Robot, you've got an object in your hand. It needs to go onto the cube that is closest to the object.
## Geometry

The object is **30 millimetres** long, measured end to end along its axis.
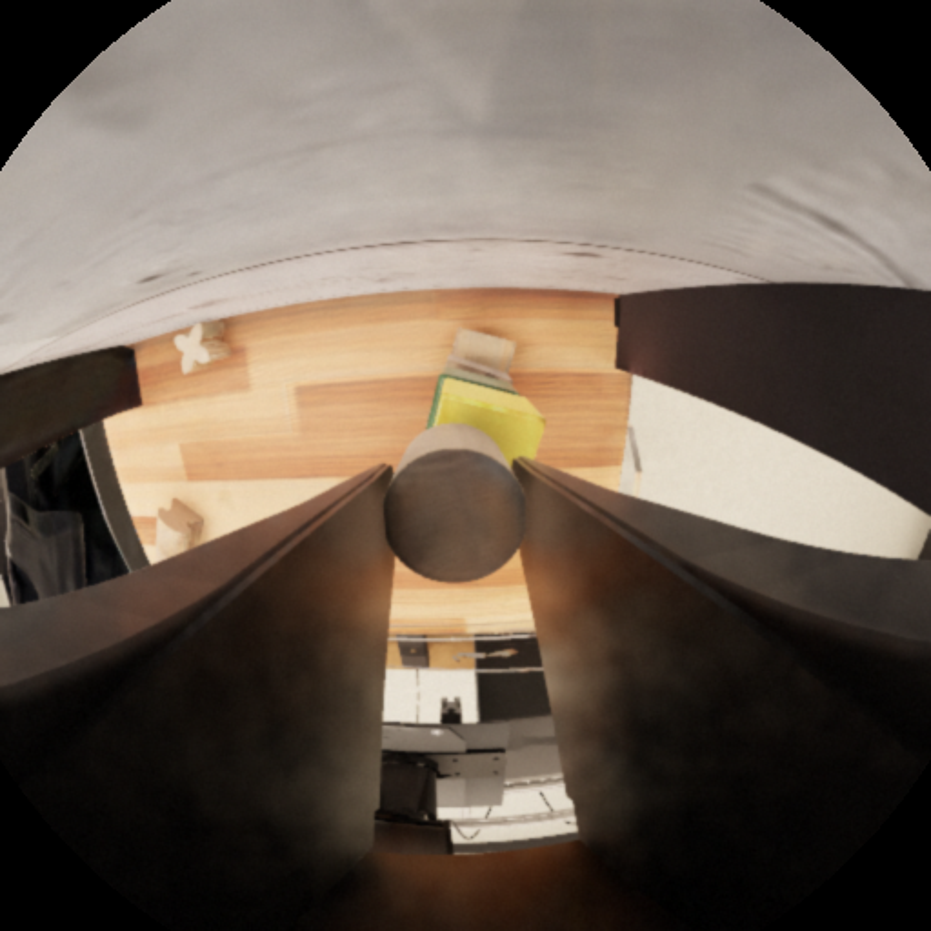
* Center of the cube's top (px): [481, 457]
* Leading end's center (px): [453, 475]
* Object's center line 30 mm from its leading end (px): [454, 521]
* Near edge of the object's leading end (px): [448, 422]
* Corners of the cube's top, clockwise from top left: [441, 391], [548, 419], [516, 515], [417, 494]
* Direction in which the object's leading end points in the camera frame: [-0.04, -0.26, 0.96]
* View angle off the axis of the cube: 20°
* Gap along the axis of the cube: 2.3 mm
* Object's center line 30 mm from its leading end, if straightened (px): [451, 535]
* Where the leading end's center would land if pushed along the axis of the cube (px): [453, 472]
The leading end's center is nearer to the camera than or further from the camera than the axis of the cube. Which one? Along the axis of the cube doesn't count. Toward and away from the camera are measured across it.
Further
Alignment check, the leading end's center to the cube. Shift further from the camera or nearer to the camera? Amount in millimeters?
Nearer, 3.6 mm
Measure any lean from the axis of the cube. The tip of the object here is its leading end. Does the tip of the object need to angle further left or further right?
Further right
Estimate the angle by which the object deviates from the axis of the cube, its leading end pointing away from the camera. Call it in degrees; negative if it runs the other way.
6
